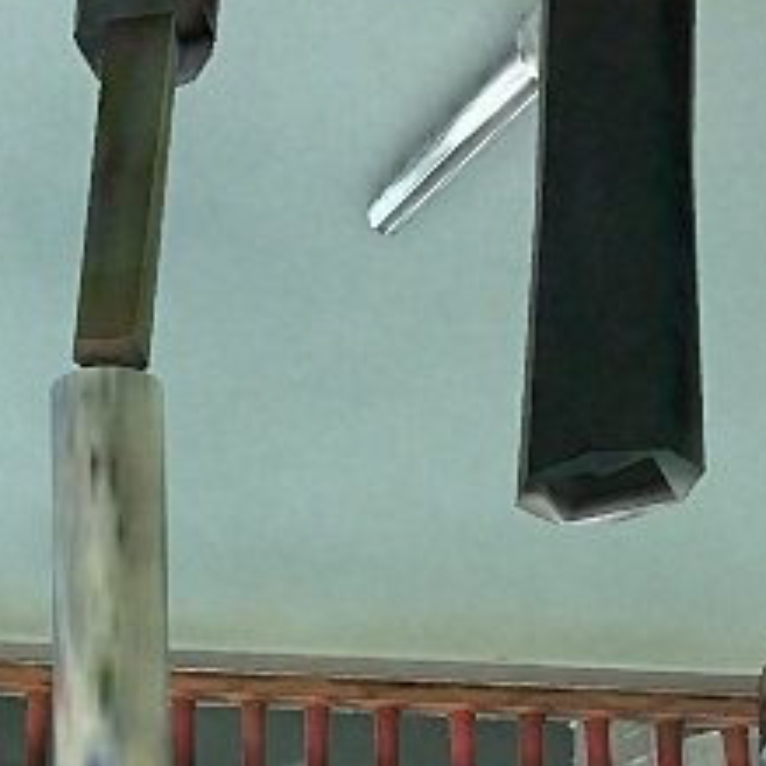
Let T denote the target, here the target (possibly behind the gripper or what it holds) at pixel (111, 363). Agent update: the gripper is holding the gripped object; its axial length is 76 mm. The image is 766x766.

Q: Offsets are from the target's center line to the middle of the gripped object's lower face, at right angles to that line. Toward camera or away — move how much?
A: 4 mm toward the camera.

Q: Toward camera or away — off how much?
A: 4 mm away from the camera.

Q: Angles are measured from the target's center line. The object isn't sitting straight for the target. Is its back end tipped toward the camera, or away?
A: Away

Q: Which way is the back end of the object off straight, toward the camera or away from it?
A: Away from the camera, by 6.5°.

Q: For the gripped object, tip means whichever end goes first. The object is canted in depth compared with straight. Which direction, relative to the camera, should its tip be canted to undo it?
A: Away from the camera

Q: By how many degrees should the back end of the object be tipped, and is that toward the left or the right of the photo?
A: 4.4°, toward the left.

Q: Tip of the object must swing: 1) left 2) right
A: 2

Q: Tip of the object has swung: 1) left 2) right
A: 1
